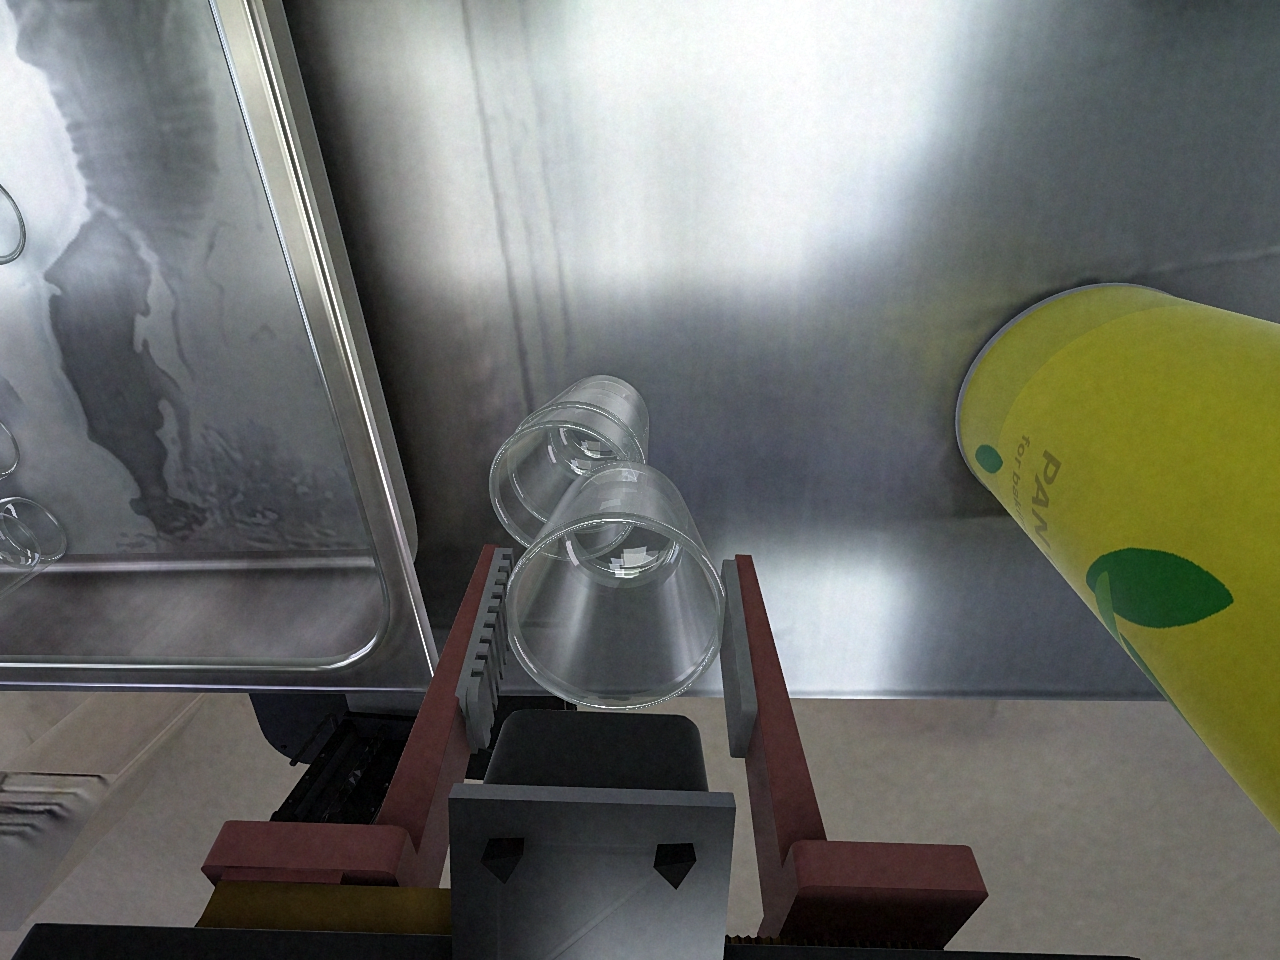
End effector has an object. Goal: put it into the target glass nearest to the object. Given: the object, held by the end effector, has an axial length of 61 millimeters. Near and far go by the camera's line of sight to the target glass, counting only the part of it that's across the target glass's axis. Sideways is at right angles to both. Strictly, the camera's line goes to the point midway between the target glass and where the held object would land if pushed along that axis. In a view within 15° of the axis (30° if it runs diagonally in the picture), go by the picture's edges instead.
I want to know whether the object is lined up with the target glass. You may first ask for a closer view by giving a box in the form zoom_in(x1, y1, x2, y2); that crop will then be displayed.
zoom_in(310, 280, 790, 760)
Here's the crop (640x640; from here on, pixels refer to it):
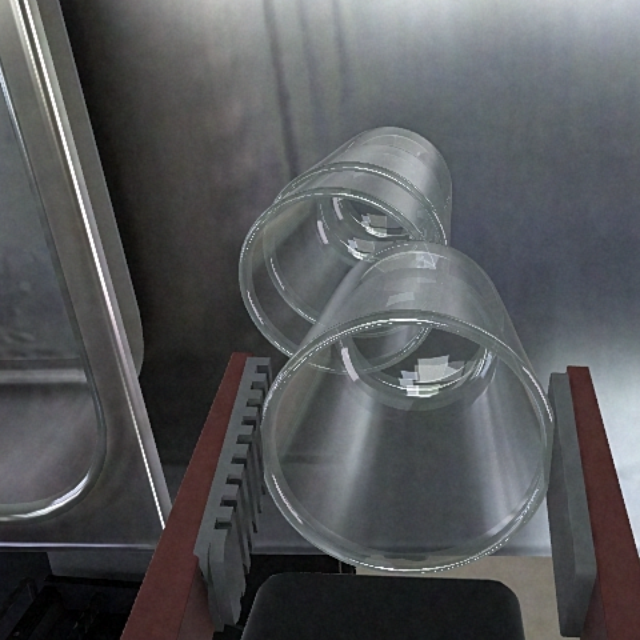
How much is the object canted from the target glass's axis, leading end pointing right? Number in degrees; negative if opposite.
-4
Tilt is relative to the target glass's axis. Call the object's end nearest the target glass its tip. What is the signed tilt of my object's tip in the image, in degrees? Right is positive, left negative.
-4°
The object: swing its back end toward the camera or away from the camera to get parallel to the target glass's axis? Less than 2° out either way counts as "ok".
away
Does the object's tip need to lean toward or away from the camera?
It needs to lean toward the camera.
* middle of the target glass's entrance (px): (337, 287)
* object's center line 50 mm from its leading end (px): (408, 425)
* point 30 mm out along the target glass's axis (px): (306, 346)
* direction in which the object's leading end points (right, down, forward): [0.01, -0.34, 0.94]
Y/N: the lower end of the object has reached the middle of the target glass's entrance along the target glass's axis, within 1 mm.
no
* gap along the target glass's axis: 11.2 mm
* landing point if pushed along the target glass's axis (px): (424, 297)
